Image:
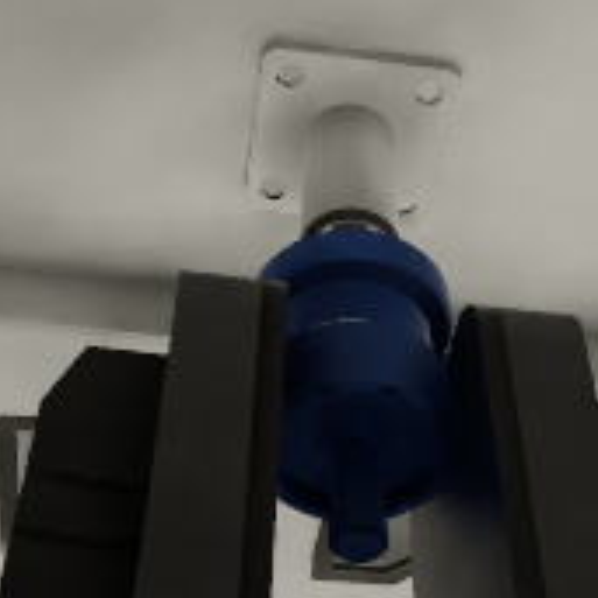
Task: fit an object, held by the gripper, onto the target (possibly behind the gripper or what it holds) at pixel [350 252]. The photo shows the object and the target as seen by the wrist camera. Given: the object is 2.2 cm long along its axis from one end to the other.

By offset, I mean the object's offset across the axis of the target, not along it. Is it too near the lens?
Yes
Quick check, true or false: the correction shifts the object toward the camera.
False
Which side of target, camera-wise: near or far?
Near.
